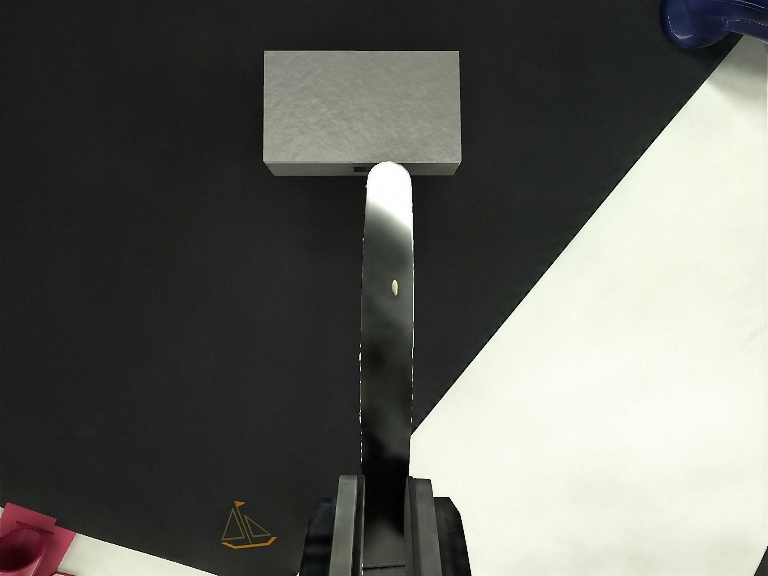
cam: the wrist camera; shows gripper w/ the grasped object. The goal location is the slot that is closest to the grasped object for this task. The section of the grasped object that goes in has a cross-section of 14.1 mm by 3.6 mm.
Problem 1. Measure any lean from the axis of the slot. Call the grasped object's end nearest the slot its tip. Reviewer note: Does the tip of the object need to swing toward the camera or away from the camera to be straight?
The tip needs to swing 6° away from the camera.
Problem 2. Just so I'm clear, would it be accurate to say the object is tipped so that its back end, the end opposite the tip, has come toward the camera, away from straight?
No
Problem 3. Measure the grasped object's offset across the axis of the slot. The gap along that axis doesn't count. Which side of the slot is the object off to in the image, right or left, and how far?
Right, 2.9 mm
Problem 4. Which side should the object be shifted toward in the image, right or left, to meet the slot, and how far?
Left, 2.9 mm
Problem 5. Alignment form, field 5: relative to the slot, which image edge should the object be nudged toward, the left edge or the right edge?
Left edge
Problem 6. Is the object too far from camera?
No
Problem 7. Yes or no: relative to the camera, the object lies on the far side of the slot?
No
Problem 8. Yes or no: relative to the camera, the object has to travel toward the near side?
No
